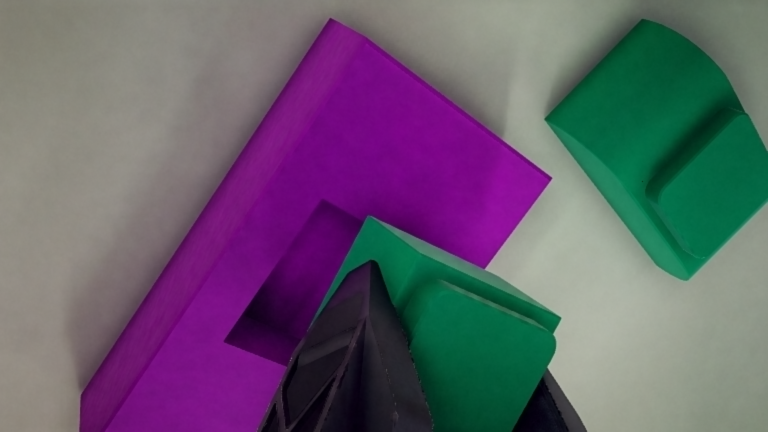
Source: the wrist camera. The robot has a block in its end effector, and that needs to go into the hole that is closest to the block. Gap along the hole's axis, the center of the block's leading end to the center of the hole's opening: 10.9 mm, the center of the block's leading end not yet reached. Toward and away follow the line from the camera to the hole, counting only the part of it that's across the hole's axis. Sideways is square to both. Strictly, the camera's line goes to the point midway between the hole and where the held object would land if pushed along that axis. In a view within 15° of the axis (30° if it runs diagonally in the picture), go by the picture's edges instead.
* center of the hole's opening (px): (341, 304)
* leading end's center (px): (396, 323)
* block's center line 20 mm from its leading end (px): (452, 379)
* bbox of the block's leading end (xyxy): [282, 214, 498, 418]
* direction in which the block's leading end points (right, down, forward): [-0.41, -0.29, 0.86]
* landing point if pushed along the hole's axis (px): (375, 293)
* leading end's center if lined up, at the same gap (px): (359, 336)
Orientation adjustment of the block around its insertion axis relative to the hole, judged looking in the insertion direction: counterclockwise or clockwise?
clockwise
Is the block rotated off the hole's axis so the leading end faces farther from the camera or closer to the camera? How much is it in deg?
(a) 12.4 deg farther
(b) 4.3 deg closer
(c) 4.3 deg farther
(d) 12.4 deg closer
c
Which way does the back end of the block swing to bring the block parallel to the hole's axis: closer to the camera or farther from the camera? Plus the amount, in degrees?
farther, 4.3 deg
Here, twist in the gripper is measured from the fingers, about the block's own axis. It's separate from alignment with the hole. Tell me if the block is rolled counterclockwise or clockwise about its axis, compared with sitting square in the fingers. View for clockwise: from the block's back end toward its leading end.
counterclockwise
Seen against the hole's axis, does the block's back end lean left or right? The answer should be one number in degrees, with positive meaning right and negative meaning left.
6.1
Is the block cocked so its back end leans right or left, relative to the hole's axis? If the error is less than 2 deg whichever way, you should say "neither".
right
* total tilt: 7.5 deg
